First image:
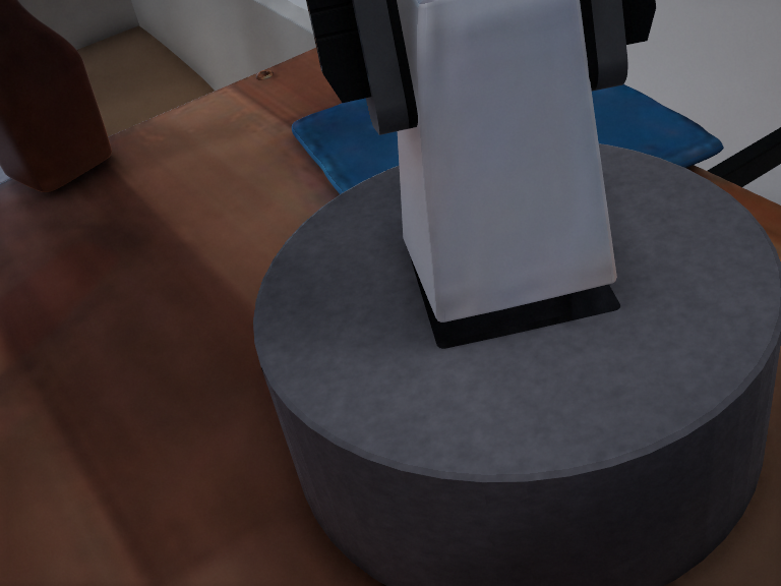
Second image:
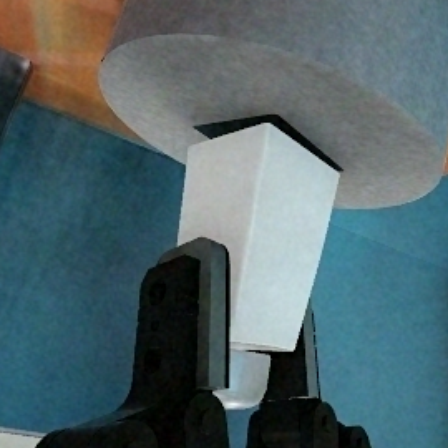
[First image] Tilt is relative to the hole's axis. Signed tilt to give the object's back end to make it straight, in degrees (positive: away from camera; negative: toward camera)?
-7°
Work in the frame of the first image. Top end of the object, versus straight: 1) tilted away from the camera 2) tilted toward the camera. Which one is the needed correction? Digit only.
2
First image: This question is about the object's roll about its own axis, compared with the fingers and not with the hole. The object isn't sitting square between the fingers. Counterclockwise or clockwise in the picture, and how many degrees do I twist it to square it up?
Clockwise, 2°
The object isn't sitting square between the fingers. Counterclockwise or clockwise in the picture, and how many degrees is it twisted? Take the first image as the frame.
Counterclockwise, 2°
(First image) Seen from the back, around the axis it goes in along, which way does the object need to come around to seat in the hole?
Clockwise
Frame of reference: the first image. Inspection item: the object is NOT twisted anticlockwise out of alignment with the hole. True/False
False
